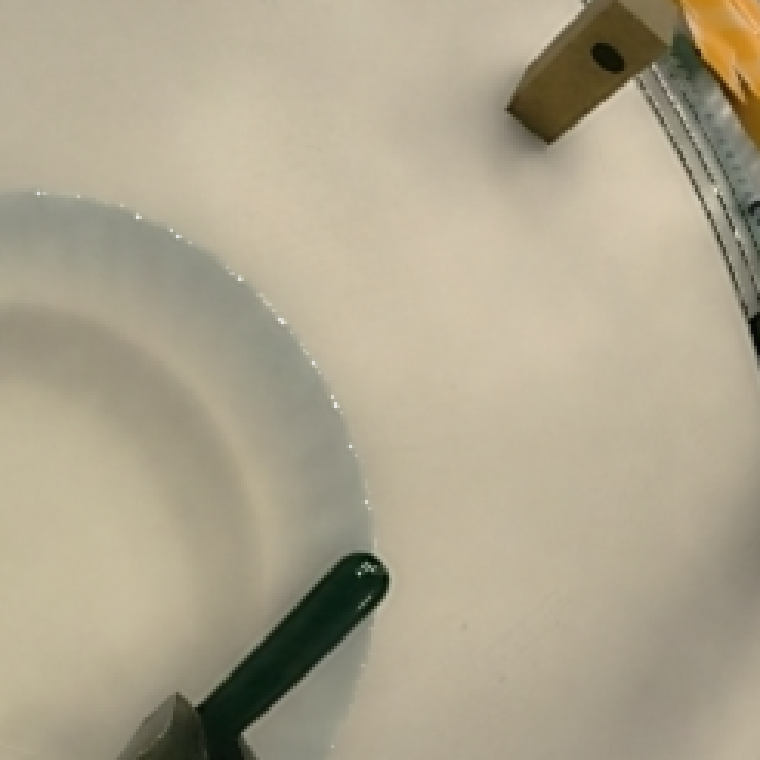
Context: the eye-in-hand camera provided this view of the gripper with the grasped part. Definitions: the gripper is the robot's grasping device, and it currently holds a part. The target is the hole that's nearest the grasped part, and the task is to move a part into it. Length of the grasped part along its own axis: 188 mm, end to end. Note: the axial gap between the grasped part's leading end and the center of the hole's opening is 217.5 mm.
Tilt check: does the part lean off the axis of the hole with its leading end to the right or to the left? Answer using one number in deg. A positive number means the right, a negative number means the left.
15

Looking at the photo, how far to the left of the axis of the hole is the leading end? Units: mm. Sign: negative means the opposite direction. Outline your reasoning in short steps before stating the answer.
Leading end at [380, 560], hole at [608, 58]
Gap along the axis ≈ 217.5 mm
Pushed straight in, it lands at [607, 58]
Its miss has a component of 1.0 px to the left
Scale that way ≈ 2.49 px/mm
Offset = 1.0 / 2.49 = 0.4 mm
Final answer: 0.4
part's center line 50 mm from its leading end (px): [229, 710]
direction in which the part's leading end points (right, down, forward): [0.70, -0.71, 0.05]
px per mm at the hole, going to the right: 2.5
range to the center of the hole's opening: 26.4 cm
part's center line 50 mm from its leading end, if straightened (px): [273, 745]
